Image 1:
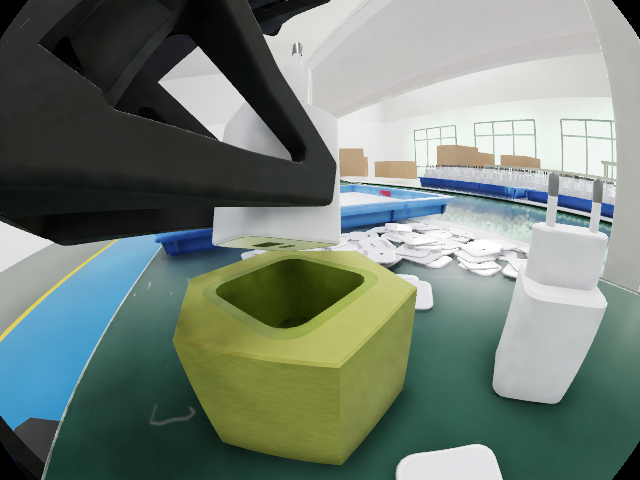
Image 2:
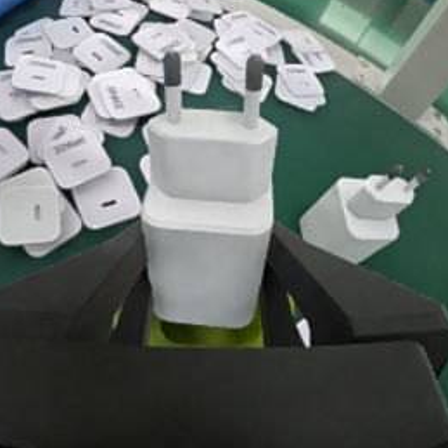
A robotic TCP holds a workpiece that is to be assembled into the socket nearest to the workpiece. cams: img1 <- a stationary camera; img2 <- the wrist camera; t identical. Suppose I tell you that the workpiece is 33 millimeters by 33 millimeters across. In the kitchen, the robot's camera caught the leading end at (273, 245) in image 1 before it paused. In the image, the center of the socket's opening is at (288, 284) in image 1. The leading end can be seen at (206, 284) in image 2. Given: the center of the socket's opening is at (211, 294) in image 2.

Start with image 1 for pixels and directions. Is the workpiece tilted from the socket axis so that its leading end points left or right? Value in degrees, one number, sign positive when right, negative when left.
-7.1
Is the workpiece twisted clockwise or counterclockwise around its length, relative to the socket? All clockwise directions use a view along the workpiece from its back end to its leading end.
clockwise
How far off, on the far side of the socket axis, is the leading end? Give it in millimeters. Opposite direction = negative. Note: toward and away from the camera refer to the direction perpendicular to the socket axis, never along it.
3.9
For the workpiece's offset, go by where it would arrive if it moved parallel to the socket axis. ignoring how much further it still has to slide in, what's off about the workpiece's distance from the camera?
it's too far
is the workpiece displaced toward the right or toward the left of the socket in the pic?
toward the left
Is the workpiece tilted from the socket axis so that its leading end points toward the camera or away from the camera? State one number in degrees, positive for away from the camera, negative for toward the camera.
-22.5
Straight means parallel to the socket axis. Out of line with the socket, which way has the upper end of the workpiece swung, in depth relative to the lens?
Away from the lens
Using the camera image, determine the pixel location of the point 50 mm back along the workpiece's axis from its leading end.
(280, 109)
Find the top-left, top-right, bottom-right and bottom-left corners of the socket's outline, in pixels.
(207, 289), (290, 256), (372, 276), (285, 335)
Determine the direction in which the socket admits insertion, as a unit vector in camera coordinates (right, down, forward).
[0.06, 0.96, 0.27]
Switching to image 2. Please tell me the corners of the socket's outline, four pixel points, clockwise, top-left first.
(162, 242), (256, 251), (261, 346), (159, 343)
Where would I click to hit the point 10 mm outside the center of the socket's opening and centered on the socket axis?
(219, 287)
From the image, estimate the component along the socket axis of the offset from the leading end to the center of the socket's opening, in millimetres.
11.9 mm
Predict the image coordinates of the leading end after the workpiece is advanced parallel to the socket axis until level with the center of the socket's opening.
(198, 294)
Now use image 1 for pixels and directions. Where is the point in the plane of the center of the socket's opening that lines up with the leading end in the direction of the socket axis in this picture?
(277, 280)
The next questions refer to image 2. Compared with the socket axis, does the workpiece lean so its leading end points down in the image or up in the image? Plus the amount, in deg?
down, 19.9°
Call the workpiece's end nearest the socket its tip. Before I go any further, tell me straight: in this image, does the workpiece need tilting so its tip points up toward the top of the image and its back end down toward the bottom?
Yes
